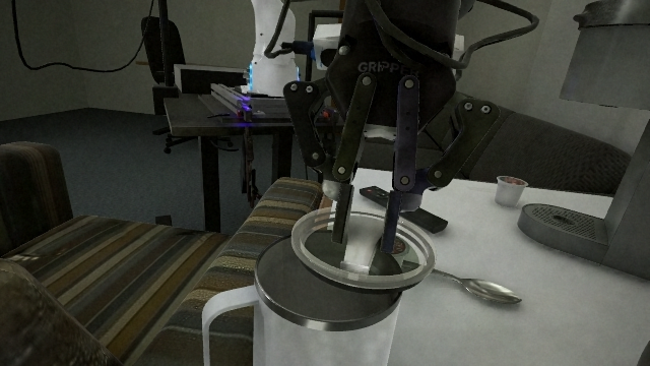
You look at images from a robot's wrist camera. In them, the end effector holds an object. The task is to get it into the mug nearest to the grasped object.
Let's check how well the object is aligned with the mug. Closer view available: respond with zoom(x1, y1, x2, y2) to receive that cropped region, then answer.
zoom(180, 46, 500, 366)
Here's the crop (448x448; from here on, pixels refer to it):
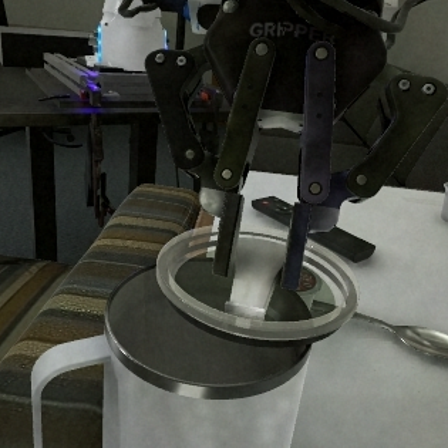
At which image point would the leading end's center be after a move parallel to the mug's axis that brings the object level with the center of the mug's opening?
(253, 291)
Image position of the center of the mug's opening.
(210, 308)
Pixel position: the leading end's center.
(253, 287)
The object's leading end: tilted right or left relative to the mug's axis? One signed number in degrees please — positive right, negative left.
-0.4
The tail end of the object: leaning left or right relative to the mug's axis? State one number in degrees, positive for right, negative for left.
0.4
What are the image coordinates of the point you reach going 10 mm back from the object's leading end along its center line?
(256, 267)
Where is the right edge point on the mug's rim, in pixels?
(311, 323)
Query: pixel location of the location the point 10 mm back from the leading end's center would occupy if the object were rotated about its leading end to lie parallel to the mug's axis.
(256, 268)
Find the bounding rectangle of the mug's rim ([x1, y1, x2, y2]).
[109, 258, 310, 383]
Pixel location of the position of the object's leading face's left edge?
(163, 273)
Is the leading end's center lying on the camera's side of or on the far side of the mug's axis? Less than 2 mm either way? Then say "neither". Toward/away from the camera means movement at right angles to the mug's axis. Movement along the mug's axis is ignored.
far side
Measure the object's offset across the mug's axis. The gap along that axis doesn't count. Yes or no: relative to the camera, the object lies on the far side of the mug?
Yes
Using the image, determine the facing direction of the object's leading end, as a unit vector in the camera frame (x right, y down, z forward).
[-0.09, 0.93, 0.34]
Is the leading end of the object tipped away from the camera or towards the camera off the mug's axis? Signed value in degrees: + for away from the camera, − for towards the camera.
-0.8
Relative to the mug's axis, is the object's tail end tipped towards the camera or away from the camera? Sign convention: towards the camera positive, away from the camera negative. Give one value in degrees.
-0.8
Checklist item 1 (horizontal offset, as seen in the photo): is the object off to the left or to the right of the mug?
Right
